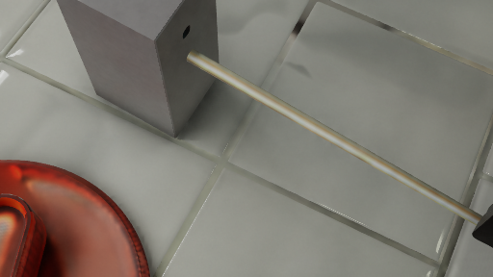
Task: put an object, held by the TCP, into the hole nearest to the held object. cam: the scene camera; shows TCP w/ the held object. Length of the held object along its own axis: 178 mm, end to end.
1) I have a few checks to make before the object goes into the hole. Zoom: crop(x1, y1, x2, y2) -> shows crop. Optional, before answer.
crop(130, 0, 280, 150)
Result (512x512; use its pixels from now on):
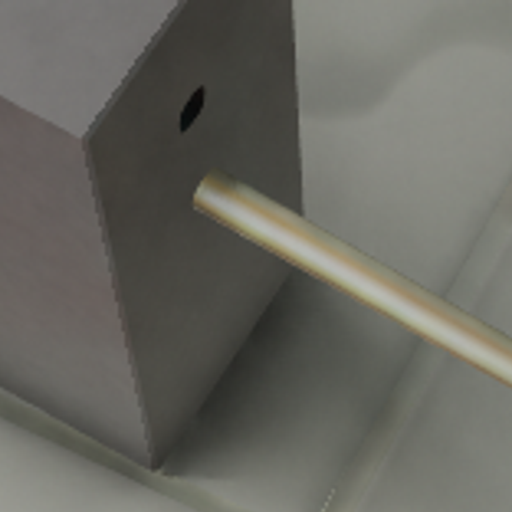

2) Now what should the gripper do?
Tilt the object's back end 4° towards the camera, pivoting on its leading end. Move the object 7 mm up in the image and 9 mm away from the camera. Then push it straight in.

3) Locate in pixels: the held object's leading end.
(204, 187)

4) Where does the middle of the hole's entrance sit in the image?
(192, 109)

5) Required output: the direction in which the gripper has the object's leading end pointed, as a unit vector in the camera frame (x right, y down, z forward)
[-0.86, -0.50, 0.11]

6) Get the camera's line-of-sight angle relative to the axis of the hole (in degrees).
72°

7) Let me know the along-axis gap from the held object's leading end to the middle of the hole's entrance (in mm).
8 mm

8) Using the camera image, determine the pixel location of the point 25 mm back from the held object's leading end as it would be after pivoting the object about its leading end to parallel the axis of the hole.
(415, 298)

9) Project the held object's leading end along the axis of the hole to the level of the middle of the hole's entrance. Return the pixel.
(140, 153)
